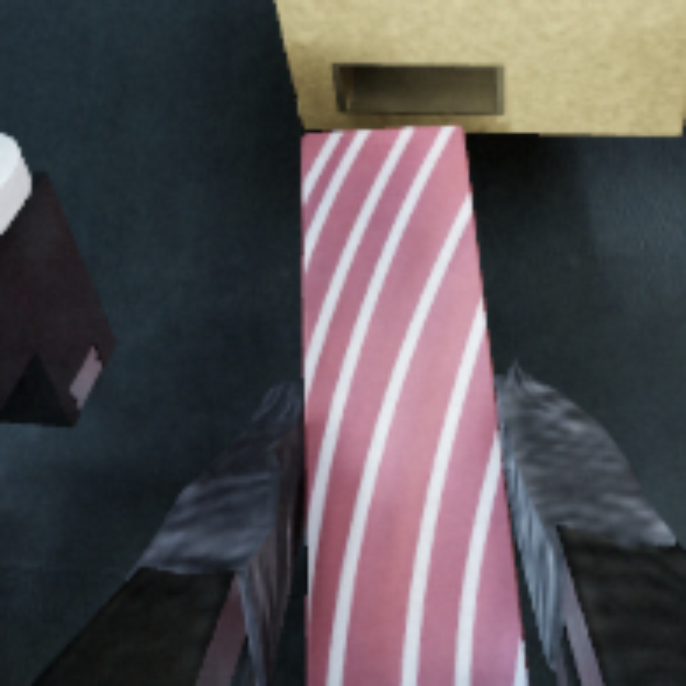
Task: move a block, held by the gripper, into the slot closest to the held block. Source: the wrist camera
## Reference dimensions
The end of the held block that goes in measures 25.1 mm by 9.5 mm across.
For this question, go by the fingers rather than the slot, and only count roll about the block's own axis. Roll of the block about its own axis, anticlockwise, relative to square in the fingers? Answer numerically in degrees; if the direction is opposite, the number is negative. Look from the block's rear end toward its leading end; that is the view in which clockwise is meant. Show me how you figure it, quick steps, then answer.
Across its leading end, its midline runs from [304, 145] to [461, 134]
Square in the fingers, that would run from [304, 147] to [461, 133]
So it's rolled about 3° clockwise
=> -3

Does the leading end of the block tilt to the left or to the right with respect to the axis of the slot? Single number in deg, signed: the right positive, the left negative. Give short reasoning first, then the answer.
Leading end at [383, 140]
50 mm back along its center line: [405, 493]
If it were straight, that would be at [331, 462]
The difference has a component of 79.2 px to the right
At about 8.23 px/mm, that's 79.2 / 8.23 = 9.6 mm
Its rear end leans asin(9.6 / 50) = 11° that way, so its leading end points to the left
=> -11

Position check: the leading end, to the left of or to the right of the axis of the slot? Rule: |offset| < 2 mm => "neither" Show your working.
Leading end at [383, 140], slot at [419, 89]
Gap along the axis ≈ 13.2 mm
Pushed straight in, it lands at [392, 82]
Its miss has a component of 27.7 px to the left
Scale that way ≈ 5.82 px/mm
Offset = 27.7 / 5.82 = 4.8 mm
=> left

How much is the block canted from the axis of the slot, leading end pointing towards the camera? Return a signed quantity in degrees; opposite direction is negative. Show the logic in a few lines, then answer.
If it were straight, the block would be seen about 48° from end-on
It's seen about 63° from end-on
Its rear end leans 63 - 48 = 15° further from the camera, so its leading end points nearer to the camera
=> +15

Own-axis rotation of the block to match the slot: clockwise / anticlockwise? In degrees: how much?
4° anticlockwise

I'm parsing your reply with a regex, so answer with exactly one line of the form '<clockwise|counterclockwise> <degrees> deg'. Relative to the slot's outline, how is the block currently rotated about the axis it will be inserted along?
clockwise 4 deg
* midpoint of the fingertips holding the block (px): [400, 395]
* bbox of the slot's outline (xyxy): [339, 65, 496, 113]
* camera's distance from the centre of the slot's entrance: 15.1 cm
